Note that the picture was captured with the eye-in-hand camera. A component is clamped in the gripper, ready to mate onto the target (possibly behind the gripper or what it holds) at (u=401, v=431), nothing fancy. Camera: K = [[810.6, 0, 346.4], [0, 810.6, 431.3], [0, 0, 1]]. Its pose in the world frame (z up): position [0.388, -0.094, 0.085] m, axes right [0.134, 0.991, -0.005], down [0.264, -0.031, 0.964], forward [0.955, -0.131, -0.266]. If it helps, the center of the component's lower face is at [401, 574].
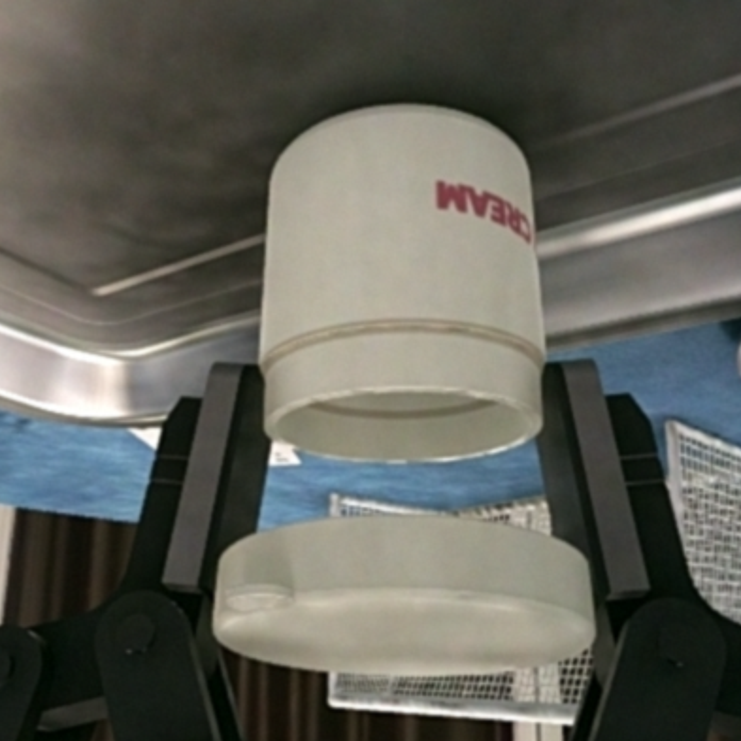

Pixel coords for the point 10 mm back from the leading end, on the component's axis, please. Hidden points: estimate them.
[401, 643]
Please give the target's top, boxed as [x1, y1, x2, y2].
[264, 387, 543, 463]
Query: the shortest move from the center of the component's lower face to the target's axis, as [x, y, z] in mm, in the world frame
[8.2, -0.2, 0.0]
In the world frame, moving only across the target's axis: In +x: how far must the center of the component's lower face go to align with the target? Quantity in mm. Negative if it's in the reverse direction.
8.2
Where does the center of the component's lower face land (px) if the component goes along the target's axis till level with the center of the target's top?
[399, 417]
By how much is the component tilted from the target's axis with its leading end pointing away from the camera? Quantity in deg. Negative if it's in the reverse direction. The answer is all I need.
10
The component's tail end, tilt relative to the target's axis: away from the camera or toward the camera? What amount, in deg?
10 degrees toward
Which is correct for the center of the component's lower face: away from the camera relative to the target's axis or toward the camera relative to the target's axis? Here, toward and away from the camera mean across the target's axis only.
toward
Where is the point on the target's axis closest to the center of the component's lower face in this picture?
[403, 579]
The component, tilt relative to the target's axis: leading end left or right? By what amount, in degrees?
1 degree right
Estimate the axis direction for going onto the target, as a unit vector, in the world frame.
[0.00, 0.00, -1.00]
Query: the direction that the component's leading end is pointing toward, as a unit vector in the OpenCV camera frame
[0.03, -0.90, 0.43]
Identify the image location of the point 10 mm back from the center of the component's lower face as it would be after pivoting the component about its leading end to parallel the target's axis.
[402, 645]
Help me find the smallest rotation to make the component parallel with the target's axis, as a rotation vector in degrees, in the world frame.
[0, 10, 0]
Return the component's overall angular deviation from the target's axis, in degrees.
10
